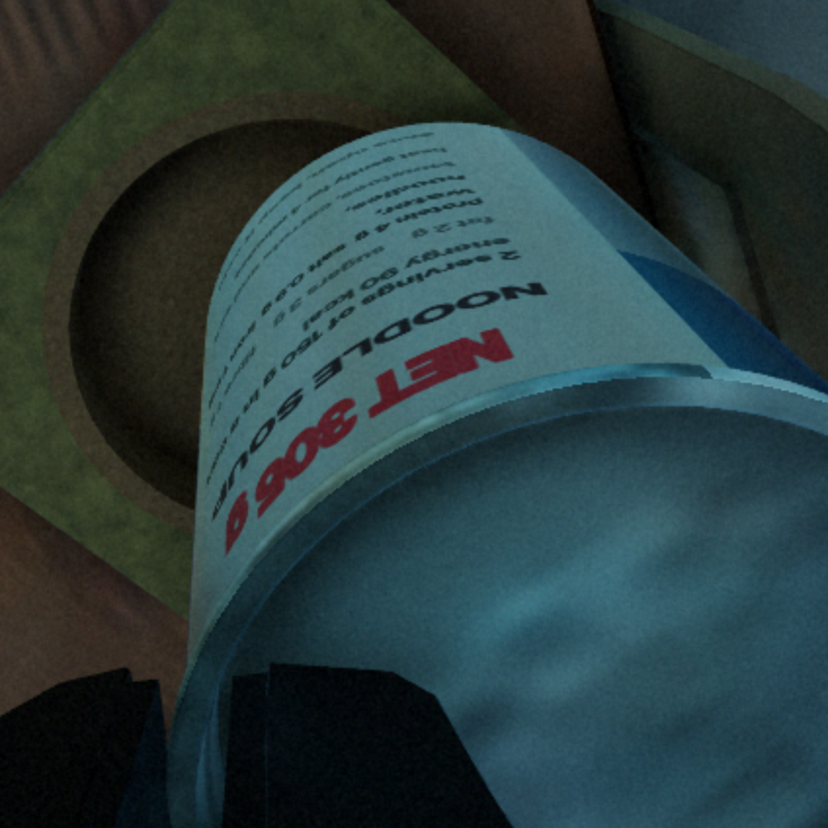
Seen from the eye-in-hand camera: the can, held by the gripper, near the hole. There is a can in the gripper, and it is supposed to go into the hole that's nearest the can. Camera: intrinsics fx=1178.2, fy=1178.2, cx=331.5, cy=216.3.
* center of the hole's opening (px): (290, 333)
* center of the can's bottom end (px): (436, 347)
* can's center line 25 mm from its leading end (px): (472, 434)
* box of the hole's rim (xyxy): [70, 119, 506, 526]
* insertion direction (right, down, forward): [-0.08, -0.27, 0.96]
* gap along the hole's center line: 12 mm
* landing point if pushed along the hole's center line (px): (423, 315)

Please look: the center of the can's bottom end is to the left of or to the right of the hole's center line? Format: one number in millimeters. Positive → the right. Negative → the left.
19

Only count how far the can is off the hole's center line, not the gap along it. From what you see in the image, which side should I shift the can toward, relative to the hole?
The left

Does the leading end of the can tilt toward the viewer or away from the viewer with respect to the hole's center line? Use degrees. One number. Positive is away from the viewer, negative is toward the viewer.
-1
